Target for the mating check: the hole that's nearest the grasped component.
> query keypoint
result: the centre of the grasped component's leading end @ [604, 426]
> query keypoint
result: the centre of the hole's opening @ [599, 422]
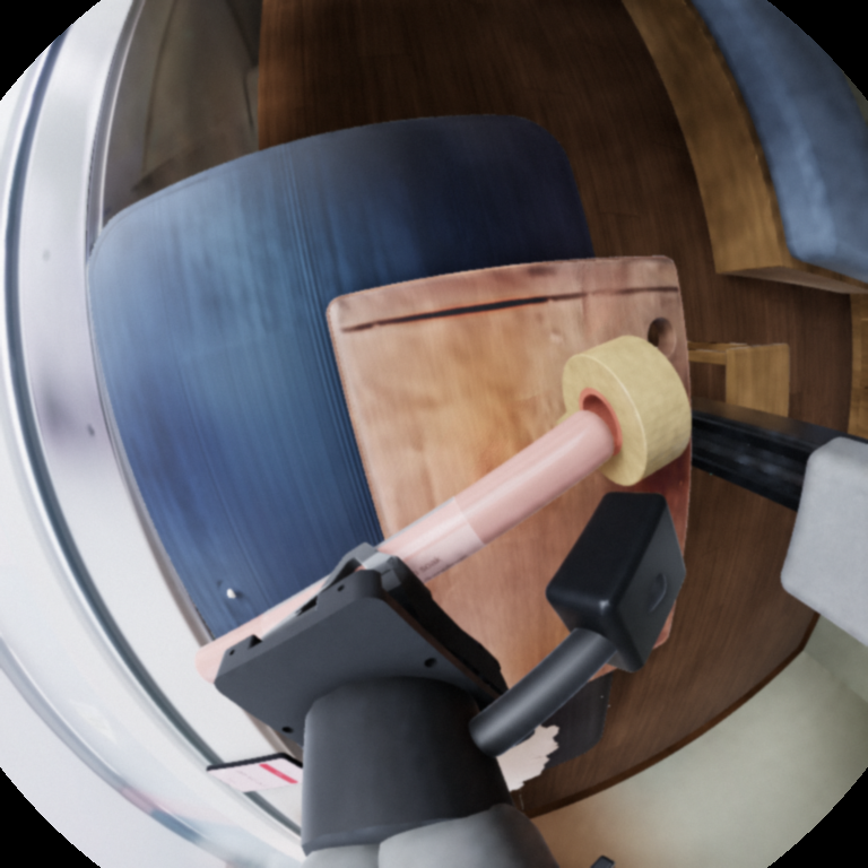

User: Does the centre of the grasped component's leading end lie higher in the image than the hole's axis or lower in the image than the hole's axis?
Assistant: lower
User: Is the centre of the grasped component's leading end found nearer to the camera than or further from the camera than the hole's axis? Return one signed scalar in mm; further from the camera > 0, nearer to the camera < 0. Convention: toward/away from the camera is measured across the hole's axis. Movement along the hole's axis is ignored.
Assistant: -6.9
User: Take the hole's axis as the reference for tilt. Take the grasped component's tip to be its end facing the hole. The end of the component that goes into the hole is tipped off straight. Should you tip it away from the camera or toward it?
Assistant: away
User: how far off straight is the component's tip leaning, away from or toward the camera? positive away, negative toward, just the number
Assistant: -9°
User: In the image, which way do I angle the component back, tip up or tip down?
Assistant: Tip down
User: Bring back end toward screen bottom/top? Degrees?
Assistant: Toward screen top, 10°
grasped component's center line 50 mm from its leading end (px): [525, 484]
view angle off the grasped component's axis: 71°
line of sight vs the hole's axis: 62°
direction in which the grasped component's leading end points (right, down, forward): [0.82, -0.56, -0.06]
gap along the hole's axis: 2.2 mm
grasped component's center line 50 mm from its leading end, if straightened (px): [519, 468]
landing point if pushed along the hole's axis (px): [607, 425]
